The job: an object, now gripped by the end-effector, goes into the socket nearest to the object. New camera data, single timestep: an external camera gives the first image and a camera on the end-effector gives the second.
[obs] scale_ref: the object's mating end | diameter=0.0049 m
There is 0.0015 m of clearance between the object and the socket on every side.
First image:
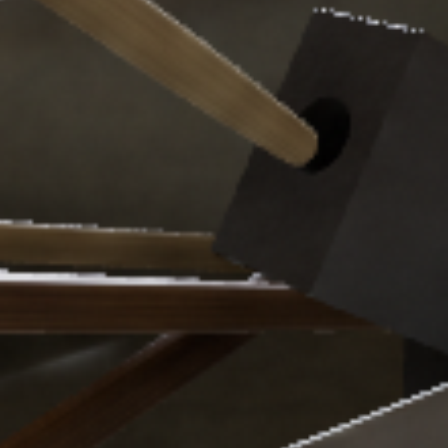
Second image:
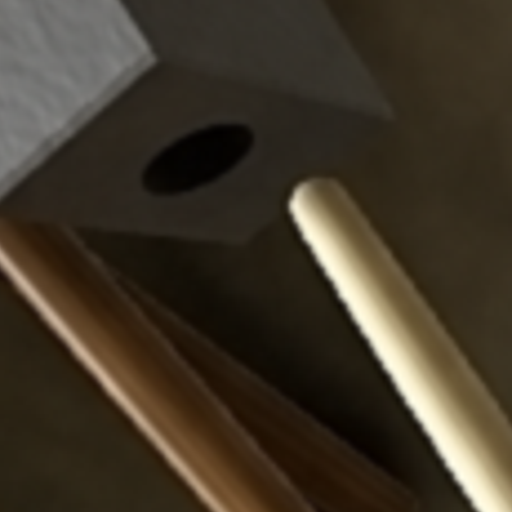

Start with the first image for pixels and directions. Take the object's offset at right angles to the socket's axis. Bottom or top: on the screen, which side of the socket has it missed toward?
bottom
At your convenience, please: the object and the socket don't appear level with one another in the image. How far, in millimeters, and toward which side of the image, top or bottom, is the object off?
Toward the bottom, 1.8 mm
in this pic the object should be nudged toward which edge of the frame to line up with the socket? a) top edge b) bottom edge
a
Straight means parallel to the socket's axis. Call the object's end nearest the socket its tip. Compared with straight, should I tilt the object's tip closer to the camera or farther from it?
Closer to the camera.
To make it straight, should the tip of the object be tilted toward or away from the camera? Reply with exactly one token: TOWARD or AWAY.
TOWARD
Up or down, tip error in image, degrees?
Down 6°
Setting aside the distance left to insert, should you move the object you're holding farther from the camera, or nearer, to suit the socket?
Farther
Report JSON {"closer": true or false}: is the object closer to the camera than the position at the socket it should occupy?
{"closer": true}
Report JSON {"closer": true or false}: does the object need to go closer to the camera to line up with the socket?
{"closer": false}
